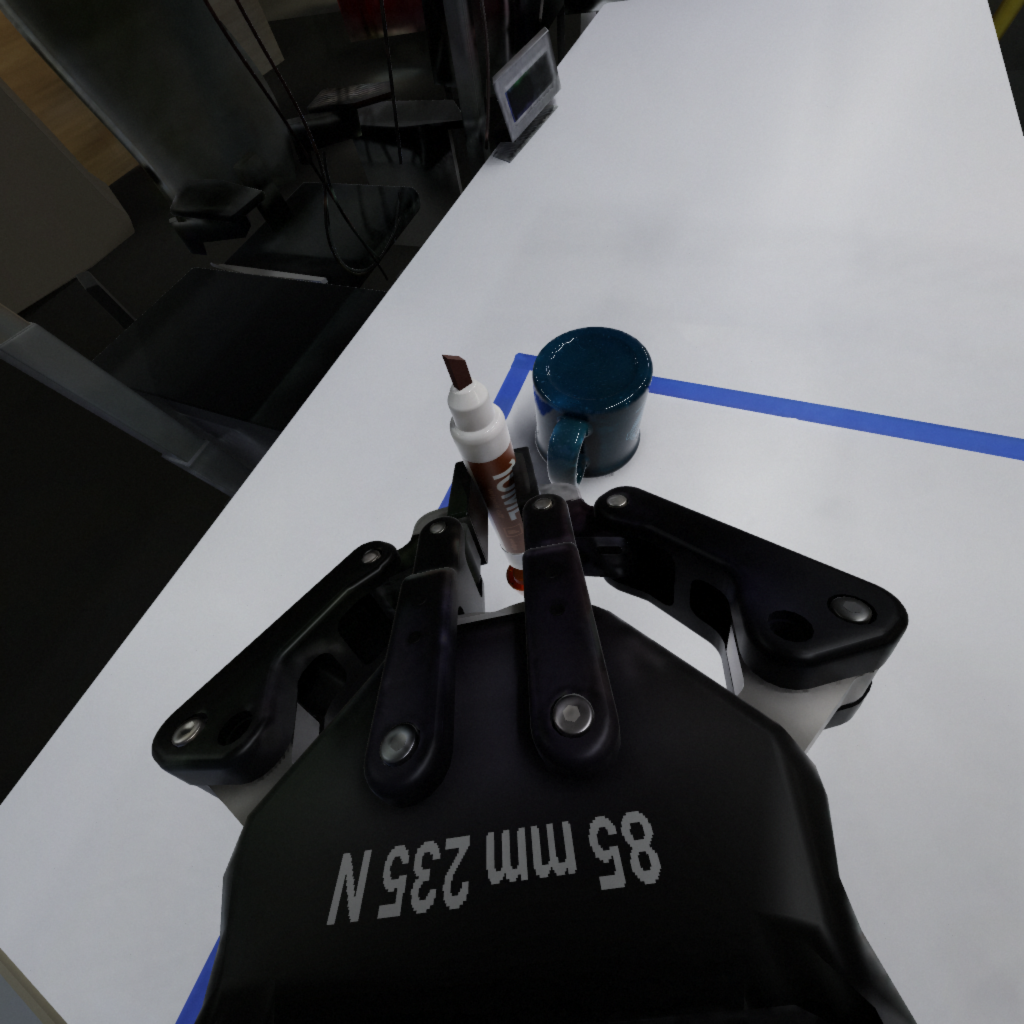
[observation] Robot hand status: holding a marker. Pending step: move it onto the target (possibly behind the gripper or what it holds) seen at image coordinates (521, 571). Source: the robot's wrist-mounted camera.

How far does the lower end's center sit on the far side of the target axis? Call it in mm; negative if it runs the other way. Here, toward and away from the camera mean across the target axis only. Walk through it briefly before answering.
Lower end at [523, 553], target at [521, 571]
Gap along the axis ≈ 18.7 mm
Pushed straight on, it lands at [527, 565]
Its miss has a component of 3.6 px further from the camera
Scale that way ≈ 1.75 px/mm
Offset = 3.6 / 1.75 = 2.1 mm
Final answer: +2.1
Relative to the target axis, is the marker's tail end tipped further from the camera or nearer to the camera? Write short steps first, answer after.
If it were straight, the marker would be seen about 21° from end-on
It's seen about 28° from end-on
Its tail end leans 28 - 21 = 7° further from the camera, so its lower end points nearer to the camera
Final answer: Further
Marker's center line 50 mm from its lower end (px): [503, 496]
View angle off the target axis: 18°
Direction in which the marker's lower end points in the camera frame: [0.19, 0.54, 0.82]
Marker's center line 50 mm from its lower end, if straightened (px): [508, 510]
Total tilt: 8°
